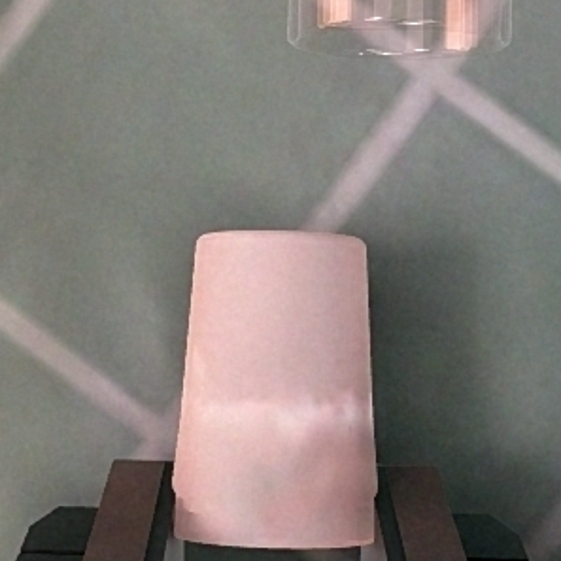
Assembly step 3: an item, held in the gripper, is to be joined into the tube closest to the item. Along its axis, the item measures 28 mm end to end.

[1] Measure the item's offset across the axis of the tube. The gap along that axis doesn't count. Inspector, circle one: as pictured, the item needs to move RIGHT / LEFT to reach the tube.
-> Right

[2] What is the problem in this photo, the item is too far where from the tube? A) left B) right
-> A

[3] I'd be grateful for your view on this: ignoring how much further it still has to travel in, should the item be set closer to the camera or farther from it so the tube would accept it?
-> closer

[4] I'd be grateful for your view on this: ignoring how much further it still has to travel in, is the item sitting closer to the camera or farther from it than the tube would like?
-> farther

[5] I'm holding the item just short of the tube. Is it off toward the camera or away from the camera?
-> It's off away from the camera.

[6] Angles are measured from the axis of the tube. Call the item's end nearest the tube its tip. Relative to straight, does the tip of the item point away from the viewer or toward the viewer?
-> away

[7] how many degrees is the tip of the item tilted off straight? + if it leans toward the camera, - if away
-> -4°

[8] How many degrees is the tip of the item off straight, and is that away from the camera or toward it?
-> 4°, away from the camera
